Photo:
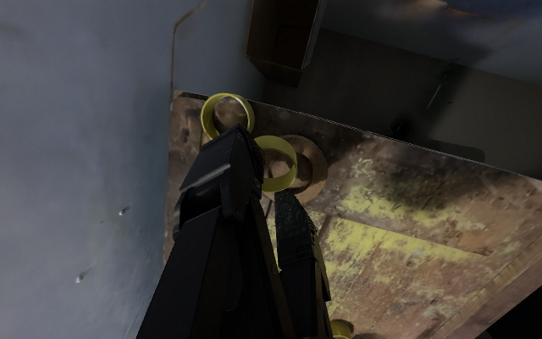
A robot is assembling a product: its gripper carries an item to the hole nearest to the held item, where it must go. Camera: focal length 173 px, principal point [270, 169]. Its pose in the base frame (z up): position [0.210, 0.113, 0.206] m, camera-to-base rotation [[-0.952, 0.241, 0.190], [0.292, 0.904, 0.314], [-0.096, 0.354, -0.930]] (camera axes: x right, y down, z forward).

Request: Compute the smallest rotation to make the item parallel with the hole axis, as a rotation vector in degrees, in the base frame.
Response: [19, -3, 0]

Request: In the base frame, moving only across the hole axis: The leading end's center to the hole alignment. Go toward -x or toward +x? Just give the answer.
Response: -x

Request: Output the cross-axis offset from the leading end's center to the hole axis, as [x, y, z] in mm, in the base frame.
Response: [-13.4, 28.9, 0.0]

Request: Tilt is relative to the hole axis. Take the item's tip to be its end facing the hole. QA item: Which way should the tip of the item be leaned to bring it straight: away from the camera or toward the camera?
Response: The tip should be leaned 19° away from the camera.

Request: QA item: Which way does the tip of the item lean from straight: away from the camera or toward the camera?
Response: The tip leans 19° toward the camera.

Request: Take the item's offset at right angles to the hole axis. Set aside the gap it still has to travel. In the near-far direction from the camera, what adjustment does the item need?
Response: Move it farther from the camera.

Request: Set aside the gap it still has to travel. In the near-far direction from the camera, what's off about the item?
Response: It's too near the camera.

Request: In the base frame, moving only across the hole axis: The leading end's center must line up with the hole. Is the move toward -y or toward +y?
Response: +y

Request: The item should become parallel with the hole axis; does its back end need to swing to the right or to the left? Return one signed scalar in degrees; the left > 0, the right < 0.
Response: 4
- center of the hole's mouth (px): [290, 173]
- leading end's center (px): [269, 159]
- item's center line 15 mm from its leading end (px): [268, 169]
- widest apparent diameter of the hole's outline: 47 px
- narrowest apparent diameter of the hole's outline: 43 px
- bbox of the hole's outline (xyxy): [267, 151, 314, 194]
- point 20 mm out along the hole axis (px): [290, 181]
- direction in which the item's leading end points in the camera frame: [0.05, -0.64, 0.77]

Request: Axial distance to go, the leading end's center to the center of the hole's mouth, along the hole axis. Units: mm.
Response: Hard to tell from this far: probably 10 to 31 mm. A closer look would settle it.
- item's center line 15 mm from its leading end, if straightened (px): [267, 164]
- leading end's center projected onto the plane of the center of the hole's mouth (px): [271, 152]
